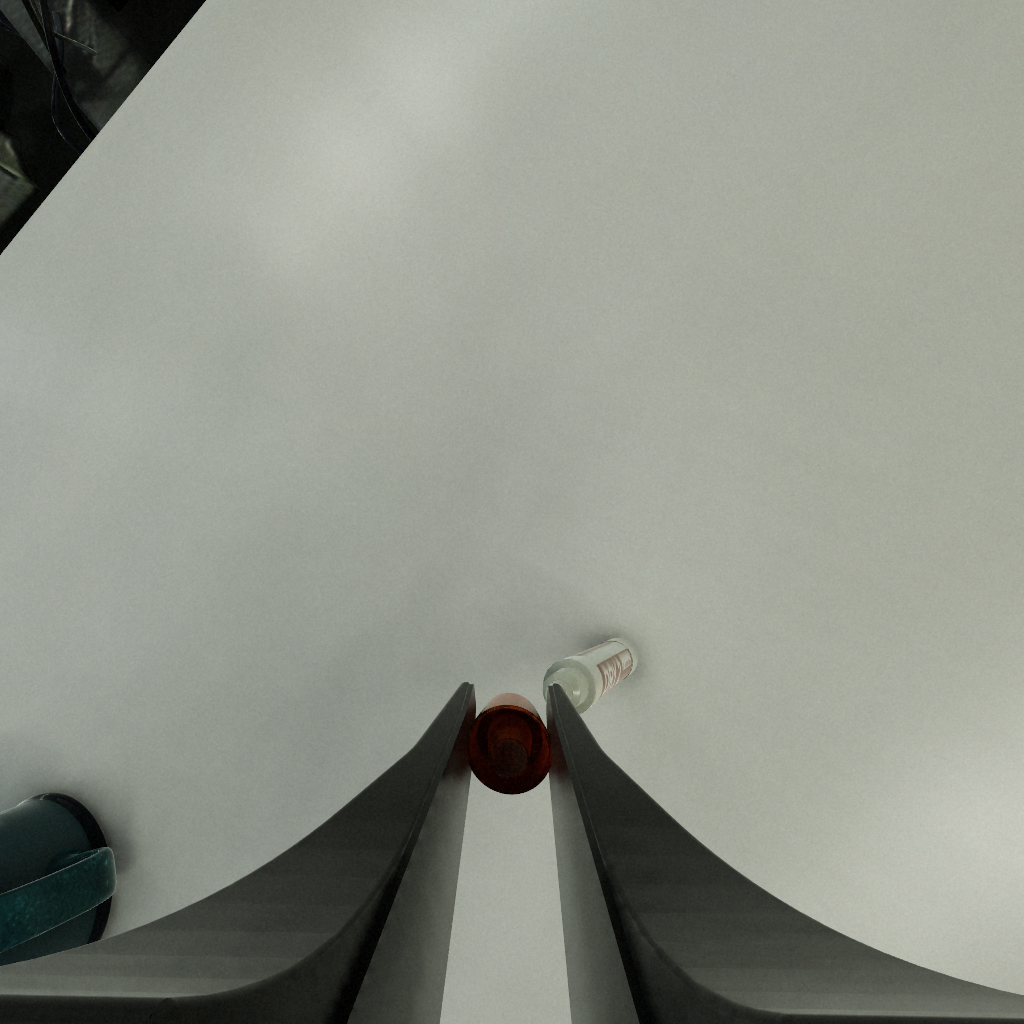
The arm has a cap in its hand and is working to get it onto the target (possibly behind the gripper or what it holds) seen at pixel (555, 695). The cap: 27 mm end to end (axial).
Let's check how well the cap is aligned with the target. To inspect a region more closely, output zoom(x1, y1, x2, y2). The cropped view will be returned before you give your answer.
zoom(430, 670, 590, 830)
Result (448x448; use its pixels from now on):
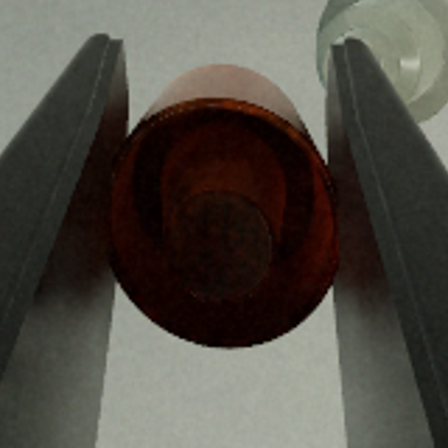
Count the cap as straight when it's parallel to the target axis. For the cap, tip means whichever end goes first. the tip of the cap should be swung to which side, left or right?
right
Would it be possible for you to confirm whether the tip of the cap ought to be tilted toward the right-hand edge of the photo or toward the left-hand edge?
It ought to be tilted toward the right-hand edge.
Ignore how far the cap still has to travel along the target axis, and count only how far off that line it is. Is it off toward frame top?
No
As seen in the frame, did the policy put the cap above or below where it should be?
Below
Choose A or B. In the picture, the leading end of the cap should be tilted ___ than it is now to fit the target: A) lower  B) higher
A
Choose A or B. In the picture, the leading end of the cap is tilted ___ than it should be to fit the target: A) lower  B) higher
B
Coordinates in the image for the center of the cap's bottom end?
[226, 146]
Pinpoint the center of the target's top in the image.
[352, 71]
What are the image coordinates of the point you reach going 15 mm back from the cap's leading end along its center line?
[212, 201]
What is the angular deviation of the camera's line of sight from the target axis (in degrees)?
17 deg
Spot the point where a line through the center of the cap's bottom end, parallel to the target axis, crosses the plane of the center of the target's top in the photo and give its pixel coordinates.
[298, 98]
